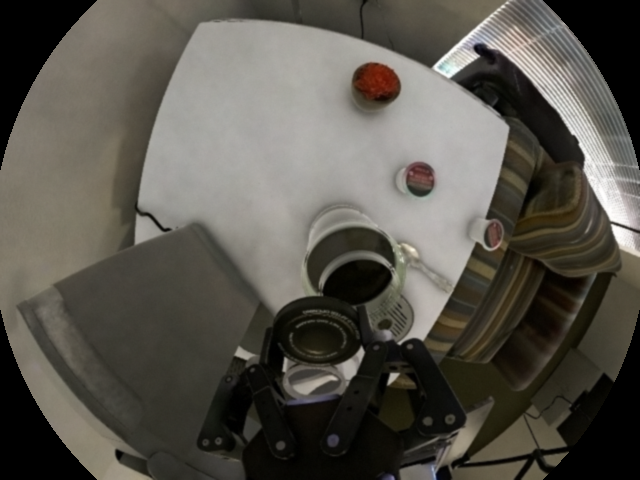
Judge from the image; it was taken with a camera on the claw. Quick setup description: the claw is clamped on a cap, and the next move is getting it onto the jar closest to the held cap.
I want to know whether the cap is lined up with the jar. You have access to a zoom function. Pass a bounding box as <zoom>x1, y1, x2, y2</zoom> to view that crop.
<zoom>180, 200, 420, 440</zoom>
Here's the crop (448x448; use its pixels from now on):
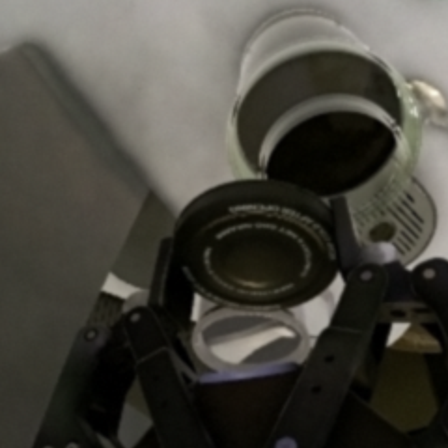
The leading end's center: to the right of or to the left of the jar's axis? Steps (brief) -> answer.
Leading end at (258, 245), jar at (337, 179)
Gap along the axis ≈ 5.1 mm
Pushed straight on, it lands at (258, 238)
Its miss has a component of 85.4 px to the left
Scale that way ≈ 2.55 px/mm
Offset = 85.4 / 2.55 = 33.5 mm
=> left
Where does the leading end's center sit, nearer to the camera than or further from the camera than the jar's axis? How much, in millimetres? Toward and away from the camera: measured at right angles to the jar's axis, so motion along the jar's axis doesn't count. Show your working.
Leading end at (258, 245), jar at (337, 179)
Gap along the axis ≈ 5.1 mm
Pushed straight on, it lands at (258, 238)
Its miss has a component of 49.8 px further from the camera
Scale that way ≈ 2.09 px/mm
Offset = 49.8 / 2.09 = 23.8 mm
=> 23.8 mm further
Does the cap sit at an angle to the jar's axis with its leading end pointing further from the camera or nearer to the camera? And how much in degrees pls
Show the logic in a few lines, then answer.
If it were straight, the cap would be seen about 38° from end-on
It's seen about 44° from end-on
Its rear end leans 44 - 38 = 6° further from the camera, so its leading end points nearer to the camera
=> 6° nearer
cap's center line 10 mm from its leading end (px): (257, 263)
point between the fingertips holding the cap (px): (257, 223)
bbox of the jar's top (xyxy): [258, 104, 412, 241]
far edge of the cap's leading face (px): (268, 297)
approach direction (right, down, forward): [0.02, -0.26, 0.97]
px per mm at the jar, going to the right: 2.6
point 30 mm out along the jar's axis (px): (351, 224)
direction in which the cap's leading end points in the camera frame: [0.01, -0.36, 0.93]
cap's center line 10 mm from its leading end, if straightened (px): (257, 261)
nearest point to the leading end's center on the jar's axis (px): (339, 186)
